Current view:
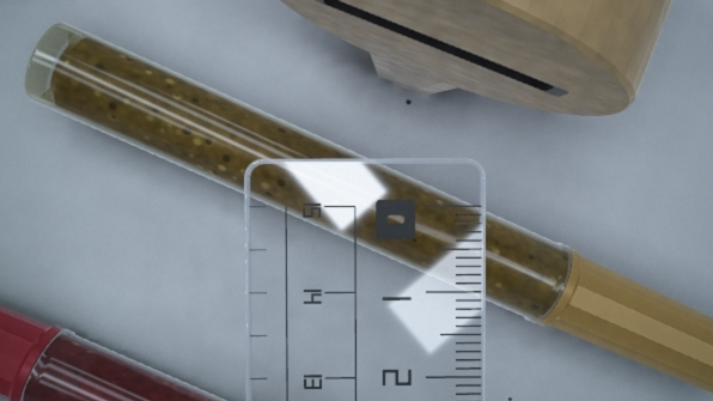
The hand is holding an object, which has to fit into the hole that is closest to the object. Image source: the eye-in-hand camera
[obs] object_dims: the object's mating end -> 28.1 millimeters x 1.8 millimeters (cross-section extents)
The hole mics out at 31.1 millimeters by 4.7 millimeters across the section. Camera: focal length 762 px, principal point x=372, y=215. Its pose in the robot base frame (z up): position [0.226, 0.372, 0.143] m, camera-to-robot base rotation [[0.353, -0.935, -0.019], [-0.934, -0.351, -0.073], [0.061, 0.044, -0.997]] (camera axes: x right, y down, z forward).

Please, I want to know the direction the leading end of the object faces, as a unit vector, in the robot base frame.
[0.93, 0.35, -0.01]
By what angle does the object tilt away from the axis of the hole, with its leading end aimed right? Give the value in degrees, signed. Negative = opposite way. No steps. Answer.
-20.8
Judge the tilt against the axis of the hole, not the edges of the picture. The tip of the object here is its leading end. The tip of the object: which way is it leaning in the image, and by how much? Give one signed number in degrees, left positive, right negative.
20.8°
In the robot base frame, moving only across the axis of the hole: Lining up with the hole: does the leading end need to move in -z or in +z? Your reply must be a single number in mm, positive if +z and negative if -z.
-8
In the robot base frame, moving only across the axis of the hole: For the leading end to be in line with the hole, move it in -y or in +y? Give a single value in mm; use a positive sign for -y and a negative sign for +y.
4
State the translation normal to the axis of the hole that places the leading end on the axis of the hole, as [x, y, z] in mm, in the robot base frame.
[0.0, -3.9, -8.0]
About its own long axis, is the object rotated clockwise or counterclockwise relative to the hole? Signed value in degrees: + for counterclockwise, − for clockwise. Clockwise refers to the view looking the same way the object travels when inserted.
2.6
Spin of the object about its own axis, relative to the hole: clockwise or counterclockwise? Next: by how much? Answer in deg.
2.6 degrees counterclockwise
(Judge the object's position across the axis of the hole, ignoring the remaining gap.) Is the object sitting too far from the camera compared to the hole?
No
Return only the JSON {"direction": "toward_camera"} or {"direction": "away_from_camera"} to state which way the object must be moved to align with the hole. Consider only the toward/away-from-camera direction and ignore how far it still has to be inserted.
{"direction": "away_from_camera"}
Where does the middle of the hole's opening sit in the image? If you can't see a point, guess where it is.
x=438, y=44
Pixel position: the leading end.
x=365, y=158
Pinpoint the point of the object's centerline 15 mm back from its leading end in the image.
x=365, y=286
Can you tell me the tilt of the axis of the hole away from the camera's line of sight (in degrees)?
77.6
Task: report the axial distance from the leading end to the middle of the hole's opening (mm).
17
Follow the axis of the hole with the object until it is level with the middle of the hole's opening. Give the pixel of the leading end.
x=417, y=20
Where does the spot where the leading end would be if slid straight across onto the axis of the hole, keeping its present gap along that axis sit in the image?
x=390, y=171
